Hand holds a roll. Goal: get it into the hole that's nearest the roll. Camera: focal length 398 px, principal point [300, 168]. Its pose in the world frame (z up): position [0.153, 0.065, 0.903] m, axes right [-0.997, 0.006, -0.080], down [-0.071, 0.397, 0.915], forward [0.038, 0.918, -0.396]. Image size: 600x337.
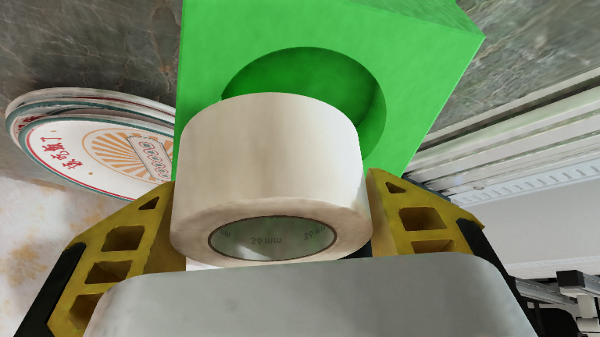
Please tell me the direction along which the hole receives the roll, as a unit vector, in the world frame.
[0.14, 0.39, -0.91]
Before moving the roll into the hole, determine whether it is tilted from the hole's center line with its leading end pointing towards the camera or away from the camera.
Towards
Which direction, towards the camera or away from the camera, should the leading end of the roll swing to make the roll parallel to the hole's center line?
Away
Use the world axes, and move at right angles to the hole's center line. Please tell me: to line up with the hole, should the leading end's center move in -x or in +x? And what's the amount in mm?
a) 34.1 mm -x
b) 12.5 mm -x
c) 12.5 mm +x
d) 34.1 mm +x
b
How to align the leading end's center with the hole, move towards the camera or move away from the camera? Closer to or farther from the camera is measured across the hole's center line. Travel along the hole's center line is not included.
Towards
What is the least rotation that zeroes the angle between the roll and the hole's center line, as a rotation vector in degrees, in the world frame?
[16, -1, 2]
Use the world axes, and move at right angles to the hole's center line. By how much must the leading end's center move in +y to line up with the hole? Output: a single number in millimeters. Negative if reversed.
-1.9
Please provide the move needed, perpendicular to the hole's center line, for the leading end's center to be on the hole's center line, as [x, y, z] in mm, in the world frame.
[-12.5, -1.9, -2.7]
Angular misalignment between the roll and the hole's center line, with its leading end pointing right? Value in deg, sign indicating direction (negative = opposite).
0.5
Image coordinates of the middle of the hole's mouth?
[302, 125]
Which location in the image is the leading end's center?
[270, 150]
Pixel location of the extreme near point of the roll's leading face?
[262, 91]
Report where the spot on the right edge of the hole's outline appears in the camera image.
[385, 120]
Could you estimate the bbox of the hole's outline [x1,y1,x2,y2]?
[216, 46, 386, 184]
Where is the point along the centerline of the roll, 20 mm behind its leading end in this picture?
[272, 197]
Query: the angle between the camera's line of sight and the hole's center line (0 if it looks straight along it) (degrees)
37.4
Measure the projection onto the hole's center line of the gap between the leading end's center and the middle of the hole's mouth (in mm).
11.3
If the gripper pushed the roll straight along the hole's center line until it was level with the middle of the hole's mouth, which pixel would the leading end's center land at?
[270, 131]
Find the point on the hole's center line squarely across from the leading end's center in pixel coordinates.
[304, 143]
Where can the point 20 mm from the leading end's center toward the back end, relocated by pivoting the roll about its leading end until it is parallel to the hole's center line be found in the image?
[271, 188]
